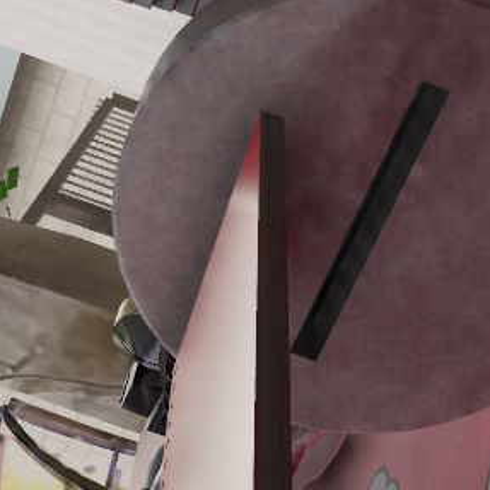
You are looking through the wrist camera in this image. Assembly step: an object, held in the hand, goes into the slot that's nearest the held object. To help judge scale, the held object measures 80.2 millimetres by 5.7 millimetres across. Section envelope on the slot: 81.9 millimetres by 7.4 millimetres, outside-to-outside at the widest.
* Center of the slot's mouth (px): x=365, y=229
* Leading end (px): x=224, y=251
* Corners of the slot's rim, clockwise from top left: x=421, y=80, x=450, y=91, x=315, y=361, x=289, y=352
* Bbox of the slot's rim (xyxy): [289, 80, 450, 361]
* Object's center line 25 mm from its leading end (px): x=220, y=317
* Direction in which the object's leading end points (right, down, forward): [0.04, -0.49, 0.87]
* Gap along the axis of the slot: 6 mm
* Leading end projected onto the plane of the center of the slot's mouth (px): x=226, y=238
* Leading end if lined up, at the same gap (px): x=366, y=242
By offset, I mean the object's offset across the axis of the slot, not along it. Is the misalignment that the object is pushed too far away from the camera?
Yes
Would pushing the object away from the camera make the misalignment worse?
Yes
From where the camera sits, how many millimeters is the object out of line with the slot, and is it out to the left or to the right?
34 mm, to the left
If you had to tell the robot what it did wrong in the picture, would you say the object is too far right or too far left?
I'd say it's too far left.
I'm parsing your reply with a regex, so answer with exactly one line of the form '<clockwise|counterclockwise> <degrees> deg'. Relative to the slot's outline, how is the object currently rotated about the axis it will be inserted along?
counterclockwise 4.6 deg
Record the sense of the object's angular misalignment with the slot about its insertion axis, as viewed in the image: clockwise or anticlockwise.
anticlockwise
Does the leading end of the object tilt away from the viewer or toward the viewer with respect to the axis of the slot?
Toward
